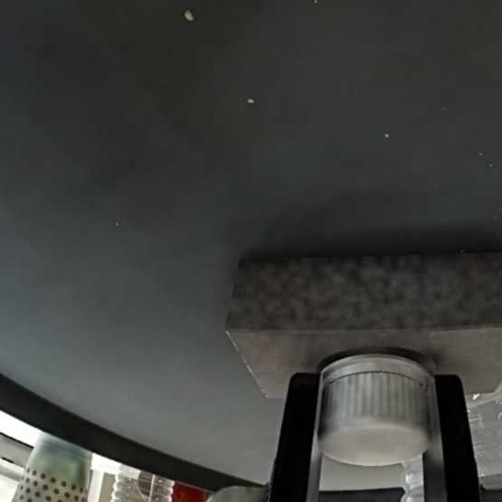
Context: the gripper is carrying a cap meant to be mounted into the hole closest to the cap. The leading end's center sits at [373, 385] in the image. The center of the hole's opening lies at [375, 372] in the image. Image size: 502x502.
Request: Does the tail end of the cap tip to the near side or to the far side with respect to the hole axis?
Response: Near side
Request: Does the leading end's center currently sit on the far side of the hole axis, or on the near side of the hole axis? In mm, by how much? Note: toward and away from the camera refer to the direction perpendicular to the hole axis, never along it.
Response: Far side, 1 mm
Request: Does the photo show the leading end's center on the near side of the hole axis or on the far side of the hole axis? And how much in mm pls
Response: Far side, 1 mm
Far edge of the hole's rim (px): [376, 392]
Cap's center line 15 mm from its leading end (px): [373, 442]
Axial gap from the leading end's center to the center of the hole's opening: 3 mm
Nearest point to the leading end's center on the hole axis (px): [376, 384]
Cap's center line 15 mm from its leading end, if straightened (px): [374, 445]
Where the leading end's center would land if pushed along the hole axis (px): [373, 373]
